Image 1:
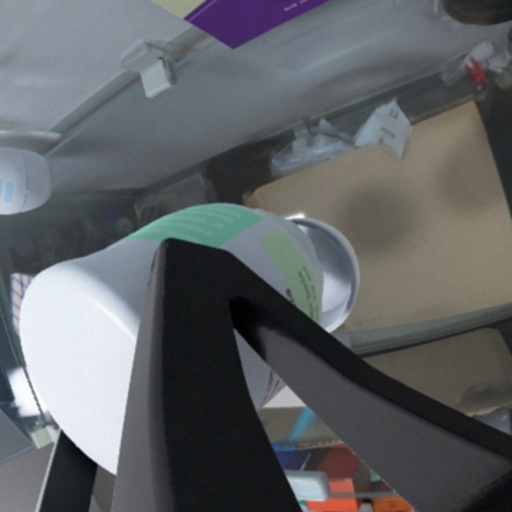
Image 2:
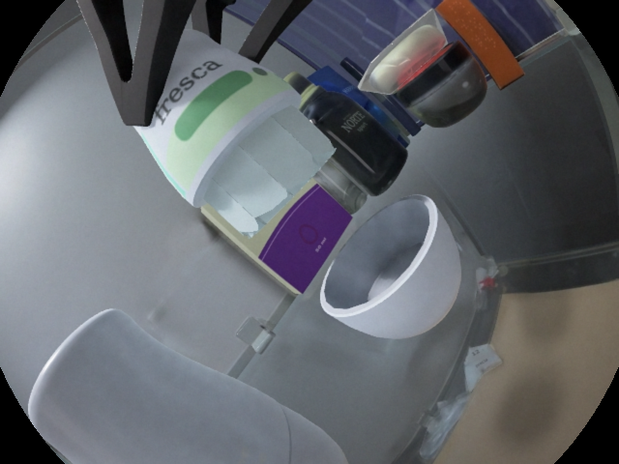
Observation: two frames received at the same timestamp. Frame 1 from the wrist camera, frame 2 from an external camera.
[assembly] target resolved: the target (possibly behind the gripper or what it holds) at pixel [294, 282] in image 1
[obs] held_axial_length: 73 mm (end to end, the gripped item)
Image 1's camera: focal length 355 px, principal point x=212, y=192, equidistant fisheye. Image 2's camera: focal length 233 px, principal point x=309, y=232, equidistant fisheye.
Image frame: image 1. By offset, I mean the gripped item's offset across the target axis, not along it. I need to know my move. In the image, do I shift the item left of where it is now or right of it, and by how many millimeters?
Right of it, 2.7 mm
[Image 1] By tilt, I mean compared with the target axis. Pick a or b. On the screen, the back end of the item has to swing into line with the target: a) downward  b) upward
b
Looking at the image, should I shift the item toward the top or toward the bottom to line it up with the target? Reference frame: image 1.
Shift it toward the bottom of the image.
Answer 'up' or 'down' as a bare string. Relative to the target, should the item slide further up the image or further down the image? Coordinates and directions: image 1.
down
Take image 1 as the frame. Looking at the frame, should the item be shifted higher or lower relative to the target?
Lower
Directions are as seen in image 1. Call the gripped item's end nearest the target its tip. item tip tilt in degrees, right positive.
-2
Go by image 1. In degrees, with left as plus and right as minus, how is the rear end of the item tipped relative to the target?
-2°
